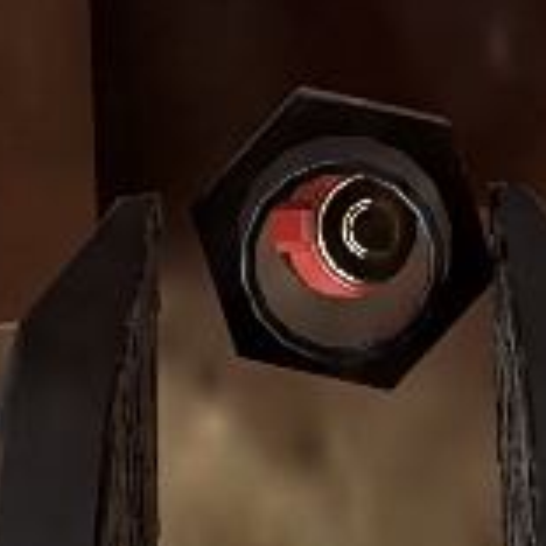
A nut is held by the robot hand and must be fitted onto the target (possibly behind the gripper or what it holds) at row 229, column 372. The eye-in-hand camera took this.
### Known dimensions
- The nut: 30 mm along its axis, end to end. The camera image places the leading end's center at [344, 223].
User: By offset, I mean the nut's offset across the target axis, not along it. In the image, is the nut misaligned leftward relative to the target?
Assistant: Yes
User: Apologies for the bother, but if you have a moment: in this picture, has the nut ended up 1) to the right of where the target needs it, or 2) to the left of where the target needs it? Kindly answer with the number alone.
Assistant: 2
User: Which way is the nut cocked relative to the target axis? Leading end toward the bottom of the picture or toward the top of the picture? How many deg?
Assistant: up, 5°
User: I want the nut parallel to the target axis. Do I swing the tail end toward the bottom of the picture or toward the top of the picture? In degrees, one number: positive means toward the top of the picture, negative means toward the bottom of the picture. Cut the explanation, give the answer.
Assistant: 5
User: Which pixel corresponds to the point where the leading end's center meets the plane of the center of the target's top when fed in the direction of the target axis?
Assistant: [347, 222]
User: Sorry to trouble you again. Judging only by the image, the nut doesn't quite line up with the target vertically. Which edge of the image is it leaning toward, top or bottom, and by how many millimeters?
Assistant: Top, 0.6 mm
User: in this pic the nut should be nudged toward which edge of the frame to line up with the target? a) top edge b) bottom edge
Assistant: b
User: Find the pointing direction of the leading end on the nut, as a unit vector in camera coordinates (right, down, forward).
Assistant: [0.04, -0.03, 1.00]
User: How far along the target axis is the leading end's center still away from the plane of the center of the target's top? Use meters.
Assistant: Hard to tell when looking along the axis: probably 0.0040 to 0.0240 m. A side view would settle it.
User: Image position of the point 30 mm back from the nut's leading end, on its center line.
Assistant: [342, 262]
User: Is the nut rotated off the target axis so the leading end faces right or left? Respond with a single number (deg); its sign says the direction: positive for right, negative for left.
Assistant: -1
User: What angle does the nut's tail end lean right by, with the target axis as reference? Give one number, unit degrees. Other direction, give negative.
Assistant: 1
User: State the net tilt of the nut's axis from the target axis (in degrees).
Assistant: 5°
